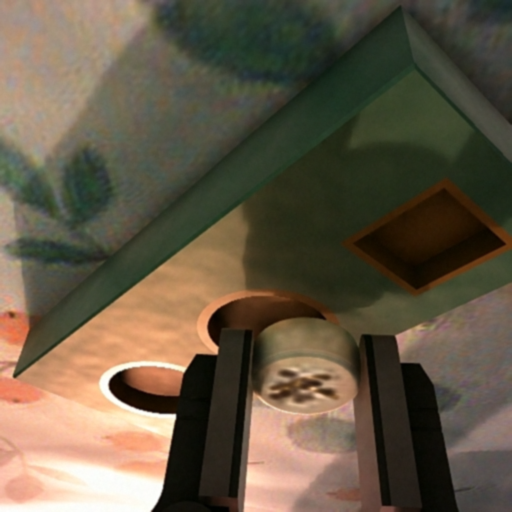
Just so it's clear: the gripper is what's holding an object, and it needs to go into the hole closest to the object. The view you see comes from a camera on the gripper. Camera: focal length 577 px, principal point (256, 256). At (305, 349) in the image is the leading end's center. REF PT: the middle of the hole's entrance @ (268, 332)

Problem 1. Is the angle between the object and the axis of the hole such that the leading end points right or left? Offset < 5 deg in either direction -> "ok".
ok
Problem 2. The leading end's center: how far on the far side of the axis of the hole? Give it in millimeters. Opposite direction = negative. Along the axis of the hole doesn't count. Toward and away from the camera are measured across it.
-0.7
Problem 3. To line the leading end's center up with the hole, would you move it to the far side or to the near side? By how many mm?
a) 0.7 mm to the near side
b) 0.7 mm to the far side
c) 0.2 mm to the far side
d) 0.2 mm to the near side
b
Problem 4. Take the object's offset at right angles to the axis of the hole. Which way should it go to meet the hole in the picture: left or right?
Left
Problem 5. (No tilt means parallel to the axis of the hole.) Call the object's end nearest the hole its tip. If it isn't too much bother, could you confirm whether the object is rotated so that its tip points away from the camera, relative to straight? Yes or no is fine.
Yes
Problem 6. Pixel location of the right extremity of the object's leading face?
(358, 351)
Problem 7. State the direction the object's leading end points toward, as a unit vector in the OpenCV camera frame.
[0.06, -0.68, 0.73]
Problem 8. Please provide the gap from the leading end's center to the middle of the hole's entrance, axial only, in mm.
4.8
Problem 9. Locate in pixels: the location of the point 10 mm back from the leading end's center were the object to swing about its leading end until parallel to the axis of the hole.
(305, 389)
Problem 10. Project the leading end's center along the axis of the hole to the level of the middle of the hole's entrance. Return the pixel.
(304, 331)
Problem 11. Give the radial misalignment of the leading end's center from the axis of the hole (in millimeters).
8.5
